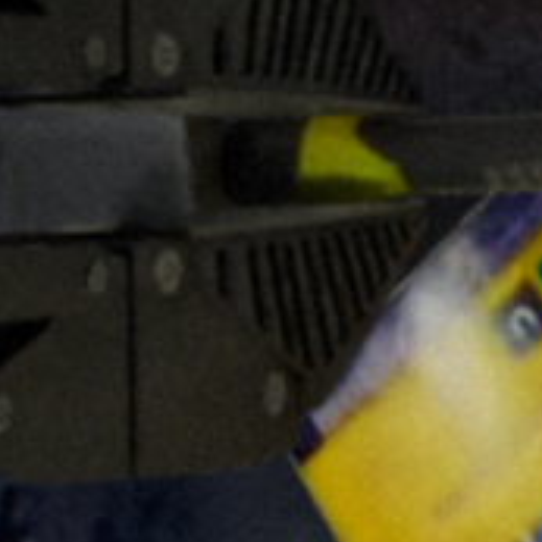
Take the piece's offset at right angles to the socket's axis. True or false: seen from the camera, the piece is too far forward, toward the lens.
True
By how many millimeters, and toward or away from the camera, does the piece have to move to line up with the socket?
2.7 mm away from the camera.
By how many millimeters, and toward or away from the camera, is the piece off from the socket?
2.7 mm toward the camera.
